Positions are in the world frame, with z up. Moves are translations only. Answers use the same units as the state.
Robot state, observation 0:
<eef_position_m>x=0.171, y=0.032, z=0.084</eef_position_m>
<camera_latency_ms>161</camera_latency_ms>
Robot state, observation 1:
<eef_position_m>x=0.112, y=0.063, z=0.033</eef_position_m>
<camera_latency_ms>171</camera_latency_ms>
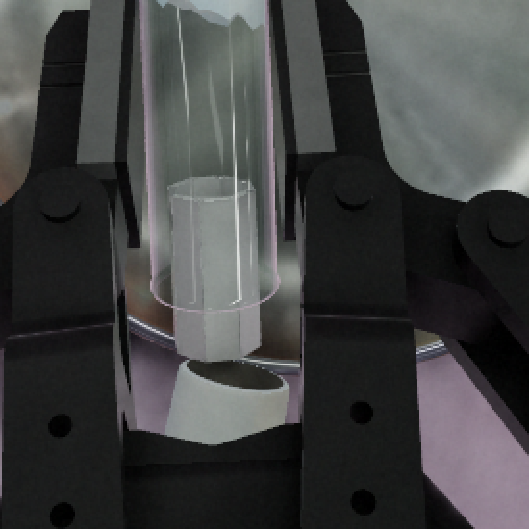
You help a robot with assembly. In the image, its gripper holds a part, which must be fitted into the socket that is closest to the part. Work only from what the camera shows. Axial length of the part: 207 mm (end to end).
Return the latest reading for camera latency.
171 ms
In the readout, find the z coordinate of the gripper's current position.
0.033
